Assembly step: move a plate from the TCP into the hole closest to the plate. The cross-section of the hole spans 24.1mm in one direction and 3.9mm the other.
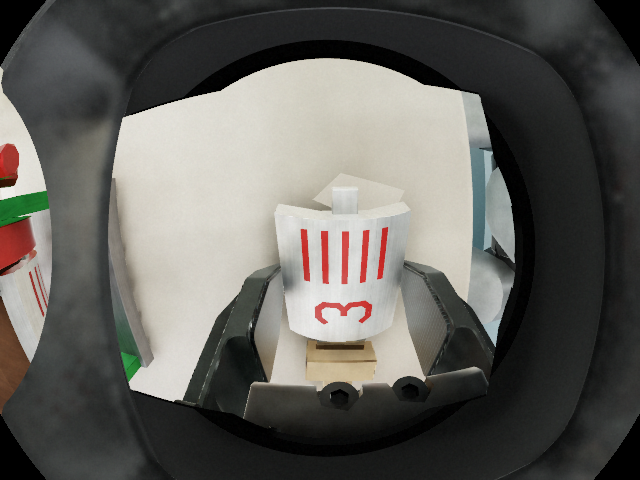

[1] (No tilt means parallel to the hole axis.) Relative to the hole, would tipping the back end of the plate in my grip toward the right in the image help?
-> Yes
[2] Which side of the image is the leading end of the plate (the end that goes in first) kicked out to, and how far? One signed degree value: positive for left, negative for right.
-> -2°
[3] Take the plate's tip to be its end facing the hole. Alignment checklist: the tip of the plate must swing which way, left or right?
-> left
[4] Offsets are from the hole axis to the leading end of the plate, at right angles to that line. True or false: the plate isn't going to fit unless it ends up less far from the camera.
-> True
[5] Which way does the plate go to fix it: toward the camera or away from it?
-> Toward the camera, 2 mm.
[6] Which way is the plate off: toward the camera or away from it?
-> Away from the camera, 2 mm.
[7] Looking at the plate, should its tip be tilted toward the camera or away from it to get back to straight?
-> toward
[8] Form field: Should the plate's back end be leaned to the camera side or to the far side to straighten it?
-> The back end should be leaned 13° to the far side.
